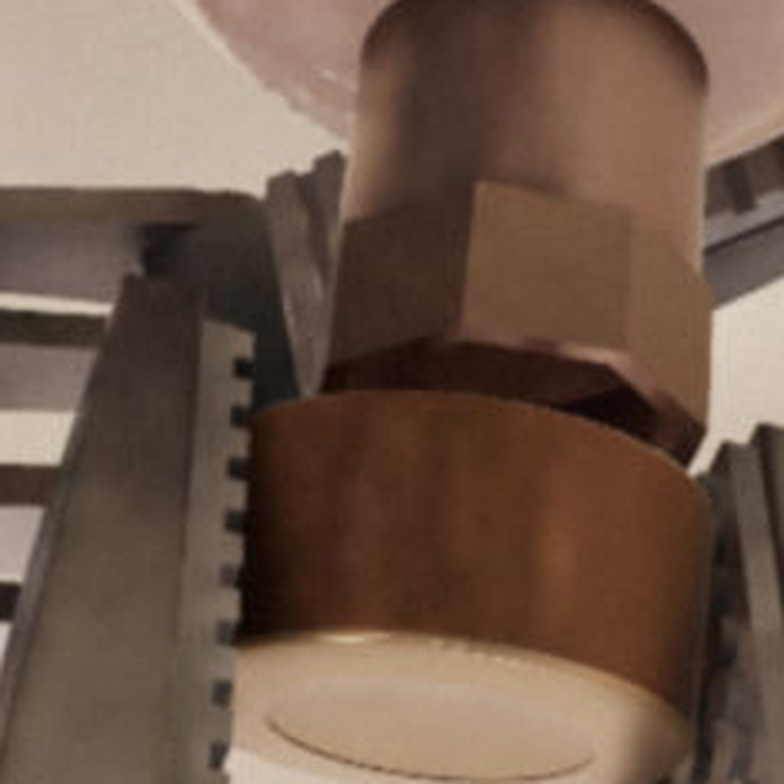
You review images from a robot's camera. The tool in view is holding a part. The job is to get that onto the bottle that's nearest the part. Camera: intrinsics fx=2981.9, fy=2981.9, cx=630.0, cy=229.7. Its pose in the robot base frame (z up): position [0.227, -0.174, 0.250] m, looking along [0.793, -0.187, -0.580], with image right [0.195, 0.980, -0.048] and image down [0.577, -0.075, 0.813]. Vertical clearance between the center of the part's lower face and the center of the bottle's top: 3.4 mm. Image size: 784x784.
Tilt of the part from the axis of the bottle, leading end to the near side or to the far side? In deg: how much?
9° to the near side
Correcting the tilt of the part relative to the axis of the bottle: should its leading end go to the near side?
No
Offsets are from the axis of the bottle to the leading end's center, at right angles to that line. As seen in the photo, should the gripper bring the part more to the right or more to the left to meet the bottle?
It should bring it more to the right.
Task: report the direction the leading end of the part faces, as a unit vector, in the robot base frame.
[-0.14, 0.08, -0.99]
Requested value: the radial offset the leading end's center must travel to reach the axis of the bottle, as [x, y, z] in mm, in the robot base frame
[0.5, 1.9, 0.0]
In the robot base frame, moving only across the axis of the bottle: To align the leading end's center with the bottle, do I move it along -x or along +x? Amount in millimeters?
0 mm
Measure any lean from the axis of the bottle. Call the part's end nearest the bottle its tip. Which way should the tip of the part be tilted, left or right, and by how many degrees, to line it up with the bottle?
Left, 2 degrees
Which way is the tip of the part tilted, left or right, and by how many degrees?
Right, 2 degrees
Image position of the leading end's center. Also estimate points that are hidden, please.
(462, 488)
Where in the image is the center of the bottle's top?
(500, 439)
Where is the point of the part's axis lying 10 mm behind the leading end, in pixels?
(441, 654)
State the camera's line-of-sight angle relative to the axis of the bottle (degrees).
59
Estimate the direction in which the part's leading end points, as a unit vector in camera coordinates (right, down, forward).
[0.10, -0.89, 0.44]
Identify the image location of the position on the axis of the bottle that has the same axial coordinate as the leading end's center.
(496, 490)
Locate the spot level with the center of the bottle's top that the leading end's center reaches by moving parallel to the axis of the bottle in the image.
(467, 437)
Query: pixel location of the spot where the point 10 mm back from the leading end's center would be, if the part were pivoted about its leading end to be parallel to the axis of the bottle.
(448, 644)
